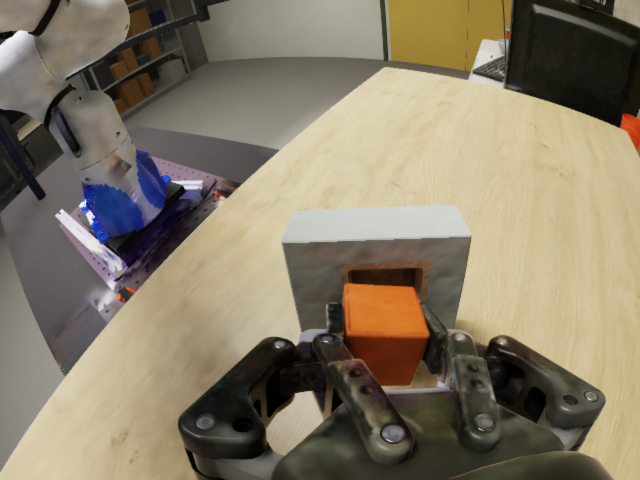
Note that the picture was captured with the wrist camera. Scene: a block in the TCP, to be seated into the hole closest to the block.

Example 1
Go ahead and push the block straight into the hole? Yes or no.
No. Tilt the block's tail end 5° to the left and 3° away from the viewer, pivoting on its leading end. Turn it 10° anticlockwise, as seen from its tail end. Shift the block 6.5 mm to the right. Then push it straight in.
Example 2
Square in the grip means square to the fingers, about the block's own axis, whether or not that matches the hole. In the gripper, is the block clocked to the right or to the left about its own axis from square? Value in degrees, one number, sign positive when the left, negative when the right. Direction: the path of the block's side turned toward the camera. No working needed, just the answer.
-1
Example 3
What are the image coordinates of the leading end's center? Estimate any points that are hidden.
(374, 311)
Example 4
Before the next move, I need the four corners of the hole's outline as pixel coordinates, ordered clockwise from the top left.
(347, 270), (423, 267), (417, 320), (351, 322)
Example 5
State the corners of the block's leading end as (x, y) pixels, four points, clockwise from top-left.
(344, 281), (414, 285), (400, 336), (337, 333)
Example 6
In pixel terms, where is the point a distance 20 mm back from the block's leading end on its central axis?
(378, 335)
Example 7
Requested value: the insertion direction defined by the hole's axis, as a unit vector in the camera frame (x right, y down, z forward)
[0.12, -0.53, 0.84]
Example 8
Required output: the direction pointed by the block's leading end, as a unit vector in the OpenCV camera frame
[0.04, -0.48, 0.88]
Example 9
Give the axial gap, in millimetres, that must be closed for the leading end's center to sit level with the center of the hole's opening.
11.2 mm
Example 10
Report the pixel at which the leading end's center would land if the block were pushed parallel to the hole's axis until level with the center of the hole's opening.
(374, 298)
